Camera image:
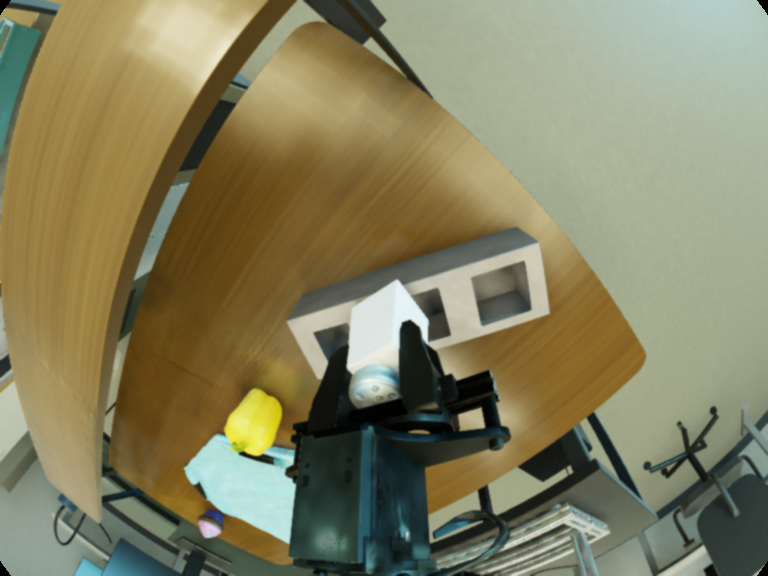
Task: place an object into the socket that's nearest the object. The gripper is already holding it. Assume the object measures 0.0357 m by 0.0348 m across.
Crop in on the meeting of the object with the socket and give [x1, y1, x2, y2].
[260, 240, 480, 460]
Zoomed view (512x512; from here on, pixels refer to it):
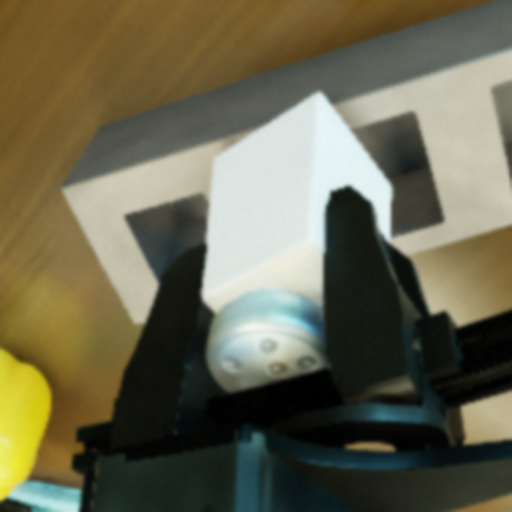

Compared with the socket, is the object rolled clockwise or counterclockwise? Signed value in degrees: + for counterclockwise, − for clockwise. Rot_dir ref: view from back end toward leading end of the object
17

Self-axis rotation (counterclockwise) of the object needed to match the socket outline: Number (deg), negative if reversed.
-17

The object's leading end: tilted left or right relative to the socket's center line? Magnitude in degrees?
0 deg

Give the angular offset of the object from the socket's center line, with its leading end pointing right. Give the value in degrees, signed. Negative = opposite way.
0

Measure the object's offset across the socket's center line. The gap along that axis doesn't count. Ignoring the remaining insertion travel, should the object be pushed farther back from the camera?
Yes.

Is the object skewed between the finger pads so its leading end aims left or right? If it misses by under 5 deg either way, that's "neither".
neither

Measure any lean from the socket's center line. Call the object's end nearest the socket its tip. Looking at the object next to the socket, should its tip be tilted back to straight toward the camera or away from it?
Its tip should be tilted back away from the camera.

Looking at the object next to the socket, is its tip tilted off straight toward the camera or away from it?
Its tip is tilted off toward the camera.

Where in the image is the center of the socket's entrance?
[368, 187]

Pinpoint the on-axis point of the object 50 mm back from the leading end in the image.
[295, 302]

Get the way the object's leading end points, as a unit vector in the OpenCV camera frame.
[0.05, -0.47, 0.88]

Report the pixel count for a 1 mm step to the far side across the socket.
3.3

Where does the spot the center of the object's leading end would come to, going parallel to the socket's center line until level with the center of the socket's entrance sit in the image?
[303, 167]

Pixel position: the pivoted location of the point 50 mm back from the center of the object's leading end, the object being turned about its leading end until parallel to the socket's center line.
[295, 285]
